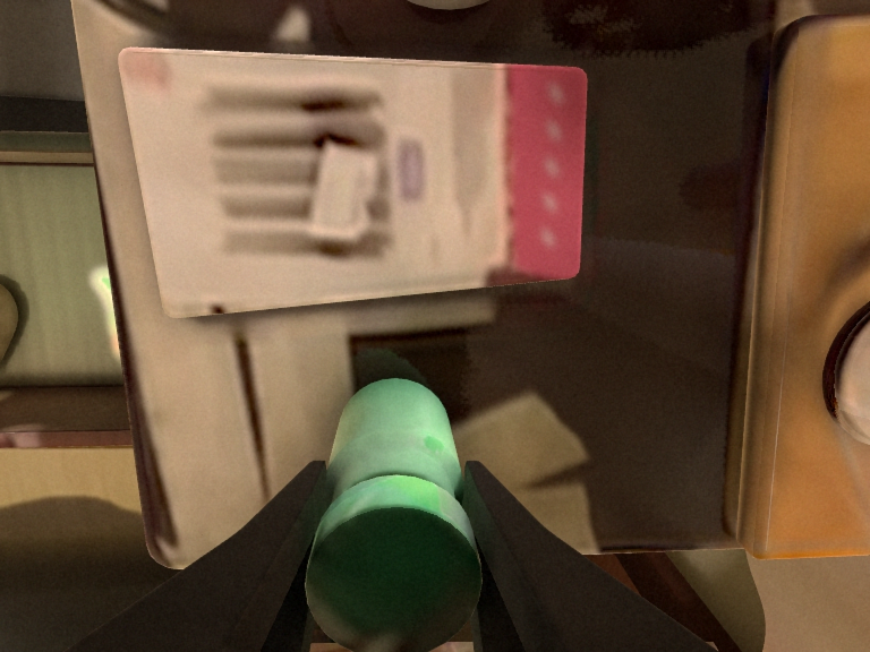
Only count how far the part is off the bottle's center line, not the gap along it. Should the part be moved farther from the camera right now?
No
